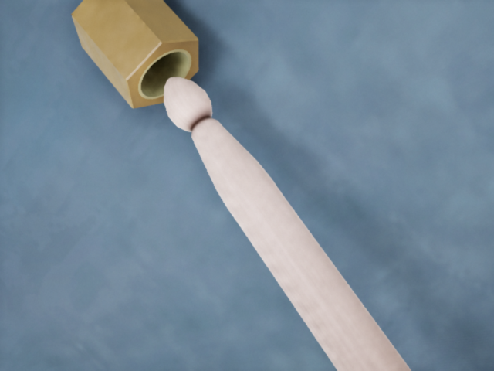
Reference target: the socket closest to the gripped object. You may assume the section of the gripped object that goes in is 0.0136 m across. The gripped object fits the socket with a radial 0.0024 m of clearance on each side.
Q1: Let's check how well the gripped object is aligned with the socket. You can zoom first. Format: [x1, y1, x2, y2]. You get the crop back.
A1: [50, 20, 280, 250]
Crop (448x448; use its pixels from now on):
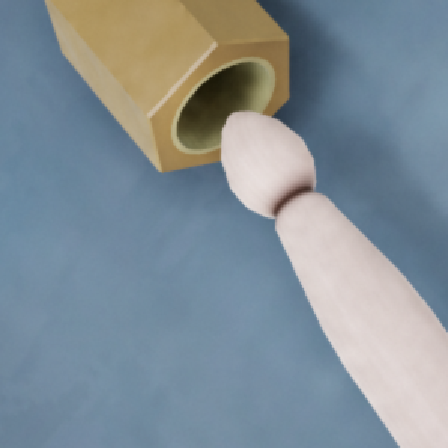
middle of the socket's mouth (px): [224, 107]
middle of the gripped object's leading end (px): [232, 116]
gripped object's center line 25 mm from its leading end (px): [314, 230]
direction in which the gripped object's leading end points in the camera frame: [-0.55, -0.77, 0.33]
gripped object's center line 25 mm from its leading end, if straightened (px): [327, 225]
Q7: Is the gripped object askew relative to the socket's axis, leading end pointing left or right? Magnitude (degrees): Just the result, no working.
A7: 4.6° right
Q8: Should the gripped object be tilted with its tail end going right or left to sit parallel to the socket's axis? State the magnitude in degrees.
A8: 4.6° right
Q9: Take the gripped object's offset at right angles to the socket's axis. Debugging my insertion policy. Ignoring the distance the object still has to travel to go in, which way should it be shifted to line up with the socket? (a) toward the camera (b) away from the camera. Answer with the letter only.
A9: b
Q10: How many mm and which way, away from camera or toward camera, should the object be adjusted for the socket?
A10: 1.6 mm away from the camera.
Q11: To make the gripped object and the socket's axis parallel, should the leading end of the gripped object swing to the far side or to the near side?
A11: near side
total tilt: 6.2°
